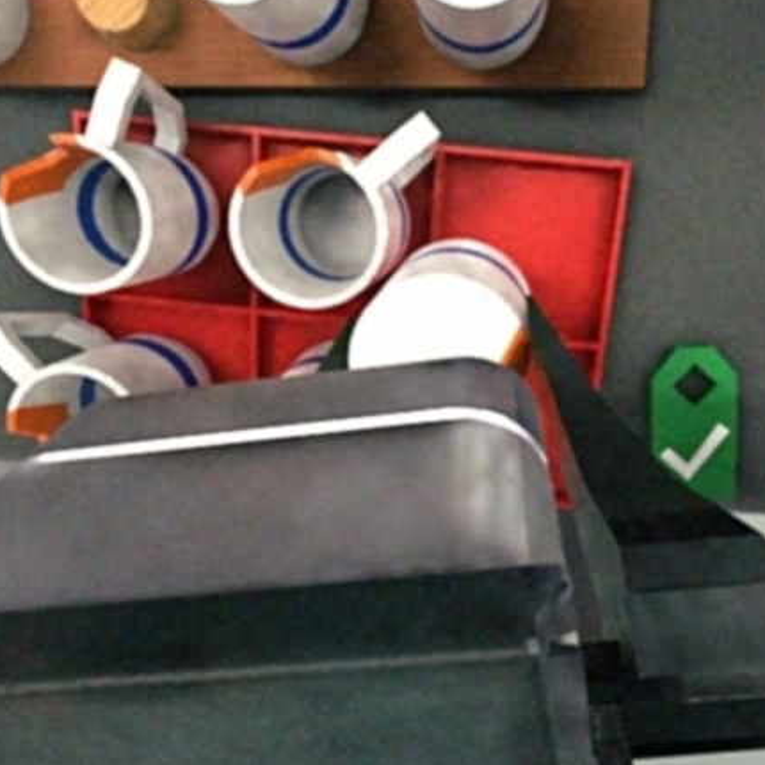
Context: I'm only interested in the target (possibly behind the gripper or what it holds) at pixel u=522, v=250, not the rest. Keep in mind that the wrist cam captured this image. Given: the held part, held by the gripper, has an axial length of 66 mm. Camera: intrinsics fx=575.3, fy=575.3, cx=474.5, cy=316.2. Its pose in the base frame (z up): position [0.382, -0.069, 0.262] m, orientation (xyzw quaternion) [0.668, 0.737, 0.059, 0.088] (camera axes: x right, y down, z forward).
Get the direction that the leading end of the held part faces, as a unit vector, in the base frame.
[0.01, -0.01, -1.00]
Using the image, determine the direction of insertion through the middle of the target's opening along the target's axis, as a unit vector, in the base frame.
[0.00, 0.00, -1.00]
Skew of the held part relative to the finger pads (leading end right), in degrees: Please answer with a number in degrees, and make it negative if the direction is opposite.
0
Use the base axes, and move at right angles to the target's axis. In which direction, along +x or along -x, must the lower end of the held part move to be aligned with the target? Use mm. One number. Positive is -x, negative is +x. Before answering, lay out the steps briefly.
Move right ≈ 23.8 mm, along [-0.09, 1.00, 0.00]
Move toward the bottom of the picture ≈ -17.8 mm, along [1.00, 0.09, 0.00]
x: 23.8 × -0.09 + -17.8 × 1.0 = -19.9 mm
So: +19.9
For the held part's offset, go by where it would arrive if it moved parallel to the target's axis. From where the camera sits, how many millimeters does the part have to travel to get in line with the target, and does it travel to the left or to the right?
23.8 mm, to the right
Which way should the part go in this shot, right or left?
It should go right.
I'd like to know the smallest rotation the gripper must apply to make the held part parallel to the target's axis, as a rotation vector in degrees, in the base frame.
[0, 1, 0]
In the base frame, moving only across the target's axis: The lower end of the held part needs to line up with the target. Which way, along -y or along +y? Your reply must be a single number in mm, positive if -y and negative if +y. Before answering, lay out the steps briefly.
Move right ≈ 23.8 mm, along [-0.09, 1.00, 0.00]
Move toward the bottom of the picture ≈ -17.8 mm, along [1.00, 0.09, 0.00]
y: 23.8 × 1.0 + -17.8 × 0.09 = 22.2 mm
So: -22.2
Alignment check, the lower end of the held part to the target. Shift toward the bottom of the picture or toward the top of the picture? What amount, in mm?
up, 17.8 mm
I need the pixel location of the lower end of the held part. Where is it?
(458, 313)
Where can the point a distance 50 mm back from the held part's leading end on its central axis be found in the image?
(445, 348)
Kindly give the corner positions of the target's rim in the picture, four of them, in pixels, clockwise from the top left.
(442, 151), (624, 168), (598, 344), (428, 326)
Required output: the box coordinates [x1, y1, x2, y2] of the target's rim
[428, 151, 624, 344]
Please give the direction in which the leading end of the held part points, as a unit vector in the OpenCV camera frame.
[0.04, -0.20, 0.98]
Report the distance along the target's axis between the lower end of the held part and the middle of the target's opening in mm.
Hard to tell when looking along the axis: probably 29 to 55 mm. A side view would settle it.
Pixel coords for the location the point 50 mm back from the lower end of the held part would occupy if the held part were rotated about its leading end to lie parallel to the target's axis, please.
(444, 350)
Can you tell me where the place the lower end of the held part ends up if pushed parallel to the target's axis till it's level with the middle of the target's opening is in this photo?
(467, 290)
